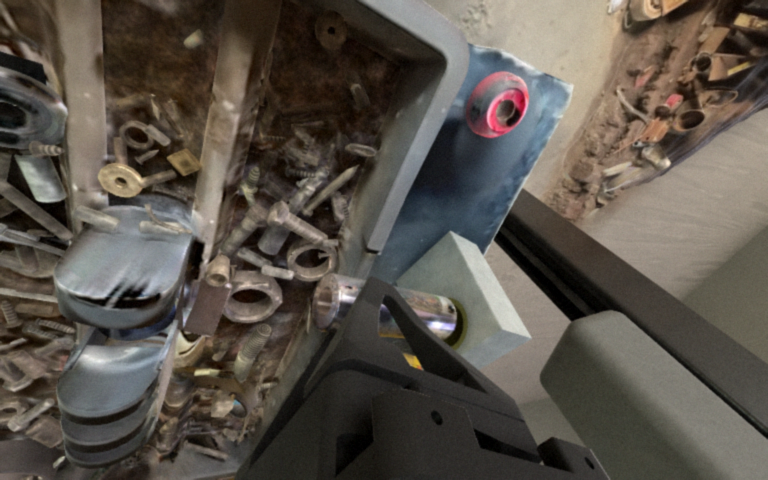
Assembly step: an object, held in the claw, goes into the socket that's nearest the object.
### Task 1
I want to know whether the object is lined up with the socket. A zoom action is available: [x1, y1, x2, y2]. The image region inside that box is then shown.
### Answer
[280, 170, 550, 440]
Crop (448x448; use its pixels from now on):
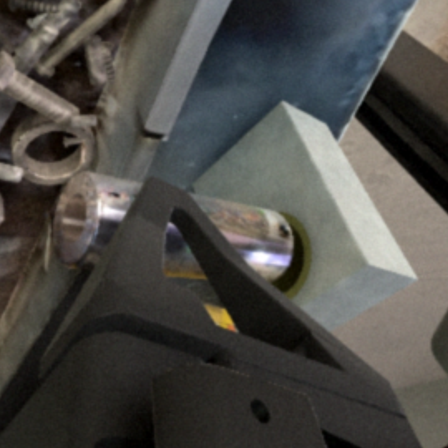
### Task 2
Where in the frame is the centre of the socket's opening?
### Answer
[272, 257]
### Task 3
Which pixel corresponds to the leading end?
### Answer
[266, 246]
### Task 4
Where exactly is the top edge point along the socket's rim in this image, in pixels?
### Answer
[281, 219]
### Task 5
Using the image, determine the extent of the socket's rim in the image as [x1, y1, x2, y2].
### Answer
[245, 220, 304, 296]
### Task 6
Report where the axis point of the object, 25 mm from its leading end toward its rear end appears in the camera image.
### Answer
[218, 239]
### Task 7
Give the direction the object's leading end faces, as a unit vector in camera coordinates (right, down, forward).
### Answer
[0.78, 0.24, 0.58]
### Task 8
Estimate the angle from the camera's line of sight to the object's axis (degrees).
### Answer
41.5
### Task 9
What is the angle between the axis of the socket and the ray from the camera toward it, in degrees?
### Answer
41.3
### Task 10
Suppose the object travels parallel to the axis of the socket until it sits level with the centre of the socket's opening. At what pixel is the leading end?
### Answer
[283, 250]
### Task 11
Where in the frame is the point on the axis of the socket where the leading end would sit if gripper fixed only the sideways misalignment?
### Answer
[256, 252]
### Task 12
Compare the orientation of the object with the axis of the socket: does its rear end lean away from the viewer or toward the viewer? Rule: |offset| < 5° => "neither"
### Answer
neither
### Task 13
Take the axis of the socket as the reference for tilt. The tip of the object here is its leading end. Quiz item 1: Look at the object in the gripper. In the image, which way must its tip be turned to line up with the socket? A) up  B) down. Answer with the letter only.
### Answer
B
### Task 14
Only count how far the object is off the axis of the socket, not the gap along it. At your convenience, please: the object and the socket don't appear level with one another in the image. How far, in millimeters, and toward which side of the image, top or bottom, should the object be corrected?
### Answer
Toward the bottom, 3.5 mm
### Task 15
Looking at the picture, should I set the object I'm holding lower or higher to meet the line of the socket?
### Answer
lower
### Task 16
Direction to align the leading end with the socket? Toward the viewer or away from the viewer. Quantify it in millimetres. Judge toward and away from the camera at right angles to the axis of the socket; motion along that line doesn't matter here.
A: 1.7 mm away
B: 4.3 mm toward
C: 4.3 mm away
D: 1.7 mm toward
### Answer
C
